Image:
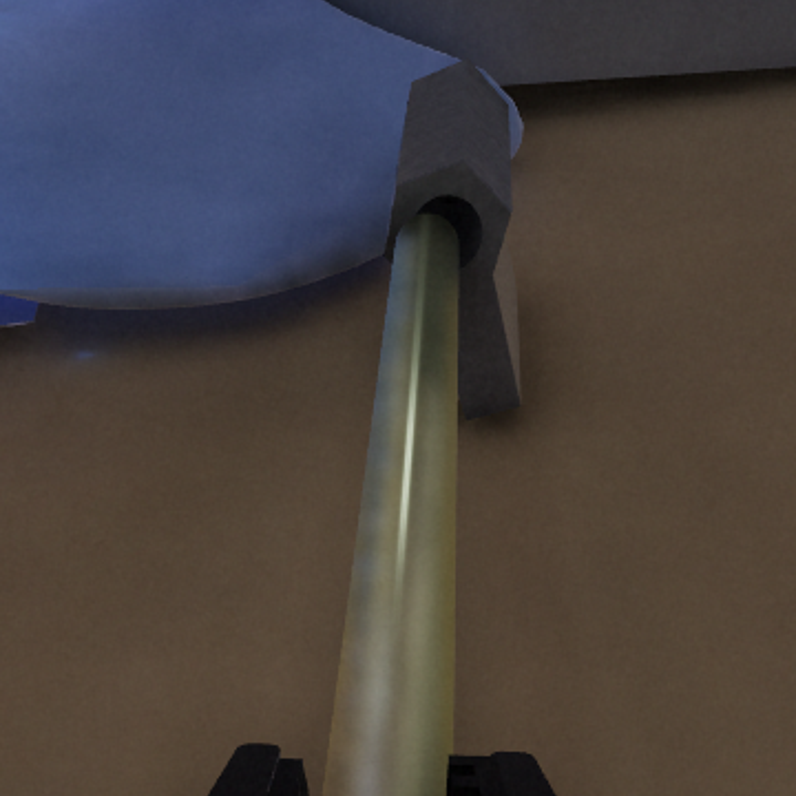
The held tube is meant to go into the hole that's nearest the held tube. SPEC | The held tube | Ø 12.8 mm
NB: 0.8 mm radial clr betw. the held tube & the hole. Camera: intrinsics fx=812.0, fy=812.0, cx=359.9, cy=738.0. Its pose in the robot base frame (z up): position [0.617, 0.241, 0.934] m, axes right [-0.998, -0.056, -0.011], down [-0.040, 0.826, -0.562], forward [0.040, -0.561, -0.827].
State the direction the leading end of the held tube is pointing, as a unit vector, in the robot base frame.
[-0.02, -1.00, -0.08]
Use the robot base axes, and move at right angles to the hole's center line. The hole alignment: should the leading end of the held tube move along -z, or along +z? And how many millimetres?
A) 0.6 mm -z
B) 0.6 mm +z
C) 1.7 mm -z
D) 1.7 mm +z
D
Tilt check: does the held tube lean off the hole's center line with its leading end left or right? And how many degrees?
left, 0.5°
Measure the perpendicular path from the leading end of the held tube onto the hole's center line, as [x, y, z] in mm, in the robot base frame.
[-3.6, 0.1, 1.7]
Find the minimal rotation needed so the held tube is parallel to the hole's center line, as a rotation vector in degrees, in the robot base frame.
[-4, 0, -1]
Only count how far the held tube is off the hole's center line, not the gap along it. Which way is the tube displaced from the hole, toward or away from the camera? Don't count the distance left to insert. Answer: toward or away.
away
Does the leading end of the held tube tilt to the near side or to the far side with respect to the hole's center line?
far side
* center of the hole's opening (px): (446, 235)
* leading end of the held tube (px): (426, 249)
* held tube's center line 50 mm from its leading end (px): (417, 375)
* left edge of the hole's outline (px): (409, 233)
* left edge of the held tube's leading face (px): (394, 248)
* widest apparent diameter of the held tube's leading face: 70 px
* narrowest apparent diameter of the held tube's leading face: 64 px
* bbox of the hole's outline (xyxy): [409, 195, 482, 272]
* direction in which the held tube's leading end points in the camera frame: [0.08, -0.78, 0.62]
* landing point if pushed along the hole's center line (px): (427, 243)
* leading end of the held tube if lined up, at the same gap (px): (445, 240)
